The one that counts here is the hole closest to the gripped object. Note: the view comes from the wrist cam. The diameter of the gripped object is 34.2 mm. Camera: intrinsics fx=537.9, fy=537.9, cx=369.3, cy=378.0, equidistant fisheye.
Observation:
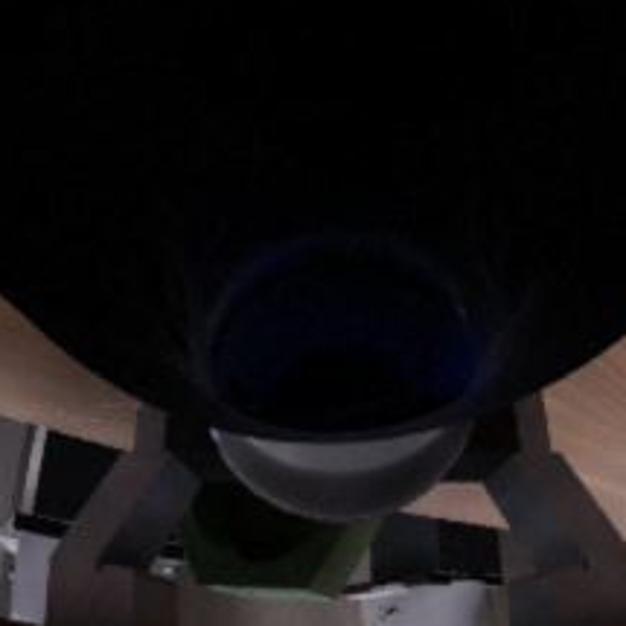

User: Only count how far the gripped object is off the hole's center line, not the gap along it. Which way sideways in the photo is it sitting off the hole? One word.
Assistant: right
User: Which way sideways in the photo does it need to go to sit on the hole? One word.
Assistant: left
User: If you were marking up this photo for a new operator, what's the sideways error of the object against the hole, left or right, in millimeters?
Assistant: Right, 27 mm
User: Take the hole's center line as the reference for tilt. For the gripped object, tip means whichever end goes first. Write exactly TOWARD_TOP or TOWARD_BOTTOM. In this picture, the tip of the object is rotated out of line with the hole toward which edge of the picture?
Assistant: TOWARD_TOP
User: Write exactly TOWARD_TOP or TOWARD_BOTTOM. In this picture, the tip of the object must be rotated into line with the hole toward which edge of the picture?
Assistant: TOWARD_BOTTOM
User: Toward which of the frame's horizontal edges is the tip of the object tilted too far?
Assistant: Toward the top edge
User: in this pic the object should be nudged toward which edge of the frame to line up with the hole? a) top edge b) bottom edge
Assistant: b
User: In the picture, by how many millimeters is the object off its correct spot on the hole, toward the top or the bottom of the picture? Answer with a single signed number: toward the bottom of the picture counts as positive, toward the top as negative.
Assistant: -5 mm
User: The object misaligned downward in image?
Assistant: No
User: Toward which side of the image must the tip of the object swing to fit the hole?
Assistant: Right
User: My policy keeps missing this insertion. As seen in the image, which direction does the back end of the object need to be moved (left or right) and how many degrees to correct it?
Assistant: Left, 10 degrees
